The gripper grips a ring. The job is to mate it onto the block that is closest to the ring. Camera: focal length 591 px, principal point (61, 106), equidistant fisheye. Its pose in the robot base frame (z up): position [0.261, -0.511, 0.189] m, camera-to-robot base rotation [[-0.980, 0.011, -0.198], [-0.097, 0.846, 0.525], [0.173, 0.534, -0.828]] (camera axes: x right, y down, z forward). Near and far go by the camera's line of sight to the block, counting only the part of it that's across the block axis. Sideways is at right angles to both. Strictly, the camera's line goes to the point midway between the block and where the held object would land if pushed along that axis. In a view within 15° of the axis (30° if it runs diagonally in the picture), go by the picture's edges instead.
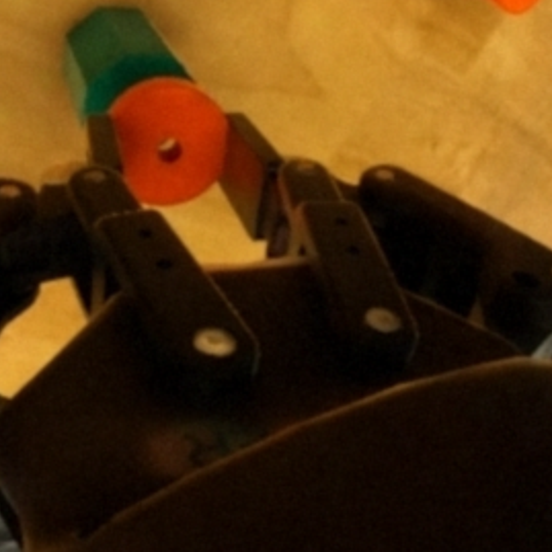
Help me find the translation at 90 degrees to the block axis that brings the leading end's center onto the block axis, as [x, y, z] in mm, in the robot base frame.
[1.8, 0.8, 0.0]

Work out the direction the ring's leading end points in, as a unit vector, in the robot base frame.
[-0.16, 0.22, -0.96]

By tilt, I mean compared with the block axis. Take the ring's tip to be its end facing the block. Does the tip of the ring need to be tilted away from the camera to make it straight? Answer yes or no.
no

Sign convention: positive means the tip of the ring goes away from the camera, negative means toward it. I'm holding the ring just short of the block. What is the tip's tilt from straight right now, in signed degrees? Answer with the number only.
16

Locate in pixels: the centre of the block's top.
(140, 107)

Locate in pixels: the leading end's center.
(162, 136)

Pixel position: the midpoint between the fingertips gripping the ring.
(163, 142)

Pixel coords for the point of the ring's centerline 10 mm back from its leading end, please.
(169, 150)

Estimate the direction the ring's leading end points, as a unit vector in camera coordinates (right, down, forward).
[-0.03, -0.33, 0.94]

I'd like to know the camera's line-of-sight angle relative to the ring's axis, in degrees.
25°

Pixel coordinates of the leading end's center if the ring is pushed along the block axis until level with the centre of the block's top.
(145, 104)
